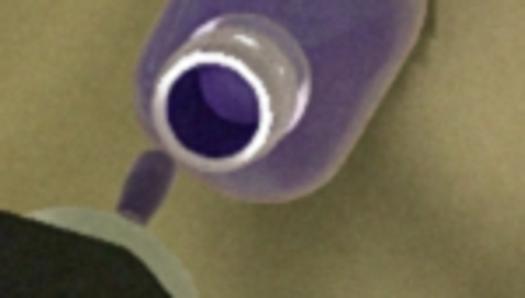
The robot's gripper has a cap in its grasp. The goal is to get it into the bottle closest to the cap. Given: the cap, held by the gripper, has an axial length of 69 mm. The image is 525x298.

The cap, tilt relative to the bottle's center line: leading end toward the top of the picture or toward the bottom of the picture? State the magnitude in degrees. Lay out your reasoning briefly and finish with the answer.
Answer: Leading end at (157, 164)
10 mm back along its center line: (133, 213)
If it were straight, that would be at (122, 200)
The difference has a component of 13.1 px toward the bottom of the picture
At about 12.08 px/mm, that's 13.1 / 12.08 = 1.1 mm
Its rear end leans asin(1.1 / 10) = 6° that way, so its leading end points toward the top of the picture
=> 6 degrees up
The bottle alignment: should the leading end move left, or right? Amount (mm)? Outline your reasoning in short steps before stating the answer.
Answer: Leading end at (157, 164), bottle at (212, 111)
Gap along the axis ≈ 13.8 mm
Pushed straight in, it lands at (199, 123)
Its miss has a component of 13.7 px left
Scale that way ≈ 10.43 px/mm
Offset = 13.7 / 10.43 = 1.3 mm
=> 1.3 mm right
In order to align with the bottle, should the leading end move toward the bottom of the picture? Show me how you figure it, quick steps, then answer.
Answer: Leading end at (157, 164), bottle at (212, 111)
Gap along the axis ≈ 13.8 mm
Pushed straight in, it lands at (199, 123)
Its miss has a component of 12.7 px toward the bottom of the picture
Scale that way ≈ 10.42 px/mm
Offset = 12.7 / 10.42 = 1.2 mm
=> No
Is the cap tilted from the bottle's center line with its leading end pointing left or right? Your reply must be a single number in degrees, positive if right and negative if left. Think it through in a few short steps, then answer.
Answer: Leading end at (157, 164)
10 mm back along its center line: (133, 213)
If it were straight, that would be at (122, 200)
The difference has a component of 10.8 px right
At about 12.13 px/mm, that's 10.8 / 12.13 = 0.9 mm
Its rear end leans asin(0.9 / 10) = 5° that way, so its leading end points left
=> -5
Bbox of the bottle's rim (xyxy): [166, 64, 259, 157]
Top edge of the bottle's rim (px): (212, 63)
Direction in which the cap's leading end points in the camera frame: [0.11, -0.31, 0.94]
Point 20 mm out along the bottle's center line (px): (151, 172)
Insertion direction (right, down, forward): [0.20, -0.21, 0.96]
